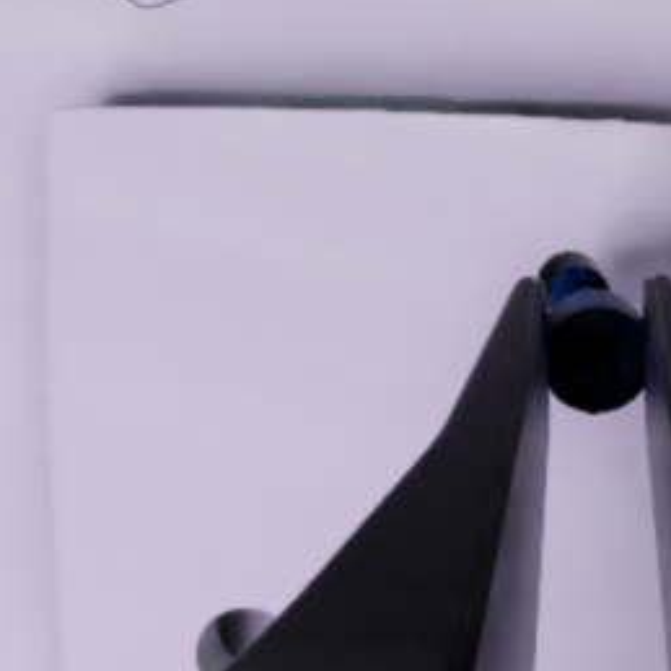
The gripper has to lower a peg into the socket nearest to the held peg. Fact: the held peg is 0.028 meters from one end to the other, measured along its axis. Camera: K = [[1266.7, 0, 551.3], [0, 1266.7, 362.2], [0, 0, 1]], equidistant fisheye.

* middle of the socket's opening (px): (570, 283)
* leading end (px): (578, 294)
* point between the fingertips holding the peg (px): (588, 295)
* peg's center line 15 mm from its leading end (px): (588, 327)
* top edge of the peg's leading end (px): (579, 264)
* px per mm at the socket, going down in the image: 7.2
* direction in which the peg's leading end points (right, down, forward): [-0.05, -0.31, 0.95]
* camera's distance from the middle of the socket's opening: 17.4 cm
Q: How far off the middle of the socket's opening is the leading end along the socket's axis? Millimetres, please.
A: Can't tell exactly when looking along the axis: roughly 0 to 16 mm. A side view would help.
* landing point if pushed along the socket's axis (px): (575, 284)
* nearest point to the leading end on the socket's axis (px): (573, 293)
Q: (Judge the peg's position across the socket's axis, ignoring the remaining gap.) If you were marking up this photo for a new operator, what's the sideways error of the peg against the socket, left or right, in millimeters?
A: Right, 0.7 mm
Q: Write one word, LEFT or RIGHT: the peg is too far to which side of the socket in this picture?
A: RIGHT
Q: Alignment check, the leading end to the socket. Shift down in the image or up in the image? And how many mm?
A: 0.1 mm up
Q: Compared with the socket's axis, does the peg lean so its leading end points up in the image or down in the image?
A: up
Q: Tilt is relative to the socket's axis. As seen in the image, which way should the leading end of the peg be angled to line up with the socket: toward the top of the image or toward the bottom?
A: bottom
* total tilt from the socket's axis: 7.9 deg
